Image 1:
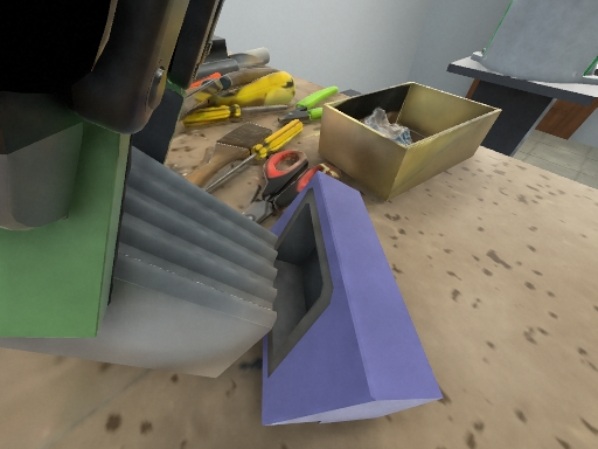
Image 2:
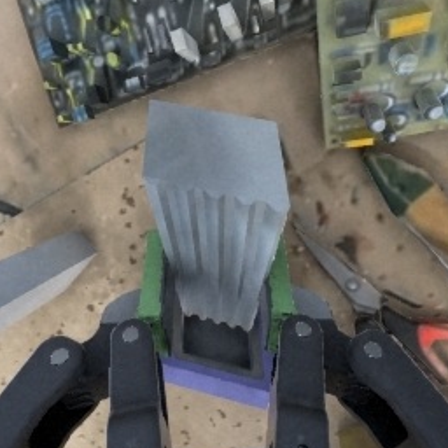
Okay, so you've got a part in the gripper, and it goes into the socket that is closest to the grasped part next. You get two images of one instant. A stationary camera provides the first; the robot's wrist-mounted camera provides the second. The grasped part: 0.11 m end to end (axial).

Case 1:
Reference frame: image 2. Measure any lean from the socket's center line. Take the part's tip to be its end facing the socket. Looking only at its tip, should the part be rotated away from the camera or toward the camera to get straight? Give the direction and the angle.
Toward the camera, 14.2°

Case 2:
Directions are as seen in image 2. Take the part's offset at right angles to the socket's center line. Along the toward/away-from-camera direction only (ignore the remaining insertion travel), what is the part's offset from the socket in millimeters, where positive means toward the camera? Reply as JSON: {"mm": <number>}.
{"mm": -15.9}

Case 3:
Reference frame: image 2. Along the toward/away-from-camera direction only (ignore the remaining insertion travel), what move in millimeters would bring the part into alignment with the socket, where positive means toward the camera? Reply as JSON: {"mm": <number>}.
{"mm": 15.9}

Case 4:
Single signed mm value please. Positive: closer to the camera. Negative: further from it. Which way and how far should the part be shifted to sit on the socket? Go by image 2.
15.9
